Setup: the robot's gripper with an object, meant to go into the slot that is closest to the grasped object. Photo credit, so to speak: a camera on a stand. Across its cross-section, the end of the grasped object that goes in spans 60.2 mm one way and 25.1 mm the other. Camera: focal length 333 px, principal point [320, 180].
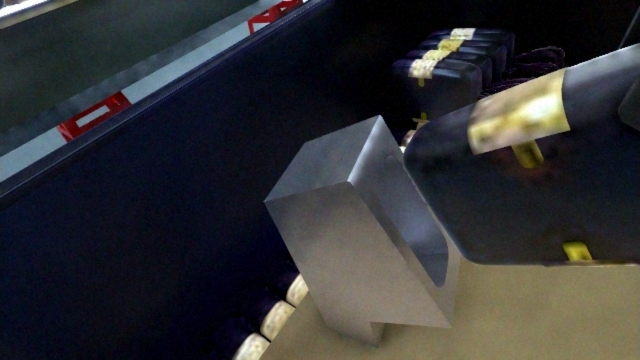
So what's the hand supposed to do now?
Tilt the object's tail end 8.3° further from the camera, pivoting on its leading end. Turn it 4.8° anticlockwise, as seen from its tail end. Shift the object 0.0084 m toward the bottom of the picture. Then slide it straight in.

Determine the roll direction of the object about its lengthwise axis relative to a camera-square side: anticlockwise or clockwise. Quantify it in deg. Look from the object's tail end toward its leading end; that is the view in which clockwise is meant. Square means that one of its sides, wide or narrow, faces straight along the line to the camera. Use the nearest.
35.9° anticlockwise
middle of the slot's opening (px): [417, 223]
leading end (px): [436, 199]
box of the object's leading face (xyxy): [396, 138, 469, 259]
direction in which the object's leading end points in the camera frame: [-0.64, 0.21, 0.74]
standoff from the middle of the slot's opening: 0.0095 m
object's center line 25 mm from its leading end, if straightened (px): [505, 188]
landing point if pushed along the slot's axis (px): [413, 203]
